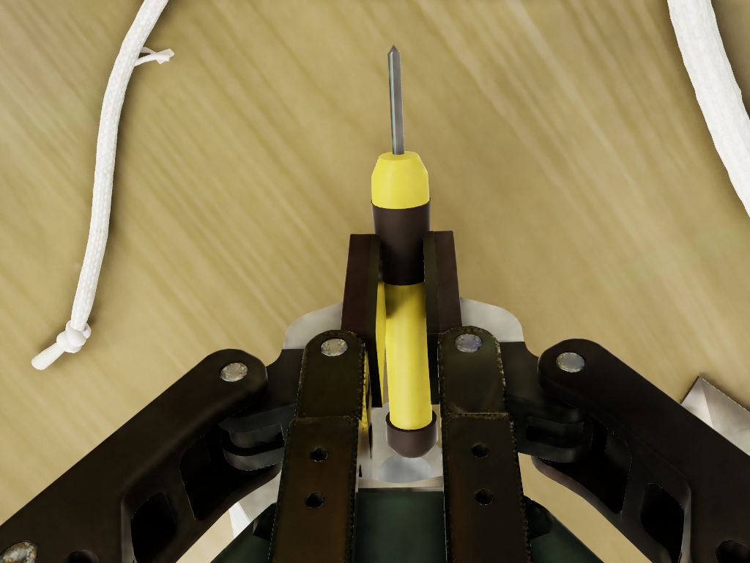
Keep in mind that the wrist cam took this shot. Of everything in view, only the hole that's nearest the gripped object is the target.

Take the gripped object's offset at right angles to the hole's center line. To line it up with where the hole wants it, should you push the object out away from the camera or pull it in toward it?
Pull in
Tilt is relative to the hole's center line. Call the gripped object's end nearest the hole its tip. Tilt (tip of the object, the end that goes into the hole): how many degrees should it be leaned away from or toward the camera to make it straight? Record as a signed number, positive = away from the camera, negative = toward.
16°
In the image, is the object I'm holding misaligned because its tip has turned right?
Yes
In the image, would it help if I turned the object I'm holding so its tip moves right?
No
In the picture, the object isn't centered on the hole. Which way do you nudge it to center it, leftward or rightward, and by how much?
Leftward, 1.5 mm
